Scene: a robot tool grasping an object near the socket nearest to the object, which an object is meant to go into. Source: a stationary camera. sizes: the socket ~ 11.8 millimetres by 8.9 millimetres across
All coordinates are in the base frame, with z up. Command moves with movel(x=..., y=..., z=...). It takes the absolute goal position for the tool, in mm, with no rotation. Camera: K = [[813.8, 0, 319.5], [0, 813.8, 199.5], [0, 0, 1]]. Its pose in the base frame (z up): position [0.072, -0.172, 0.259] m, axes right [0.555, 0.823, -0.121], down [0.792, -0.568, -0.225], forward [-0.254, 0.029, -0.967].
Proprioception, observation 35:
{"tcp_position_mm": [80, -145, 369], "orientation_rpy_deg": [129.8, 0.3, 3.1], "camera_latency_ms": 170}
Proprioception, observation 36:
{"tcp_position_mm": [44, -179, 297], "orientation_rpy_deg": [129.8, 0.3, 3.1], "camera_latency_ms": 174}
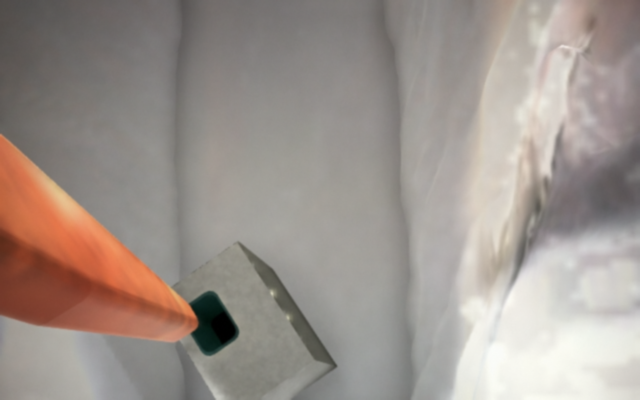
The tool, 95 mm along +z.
movel(x=44, y=-179, z=392)
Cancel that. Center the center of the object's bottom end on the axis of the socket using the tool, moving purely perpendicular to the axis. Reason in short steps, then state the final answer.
Now at [44, -179, 297]
Move by [-3, -1, 0]
x: 44 - 3 = 41
y: -179 - 1 = -180
z: 297 + 0 = 297
So: movel(x=41, y=-180, z=297)
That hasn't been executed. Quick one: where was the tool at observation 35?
[80, -145, 369]
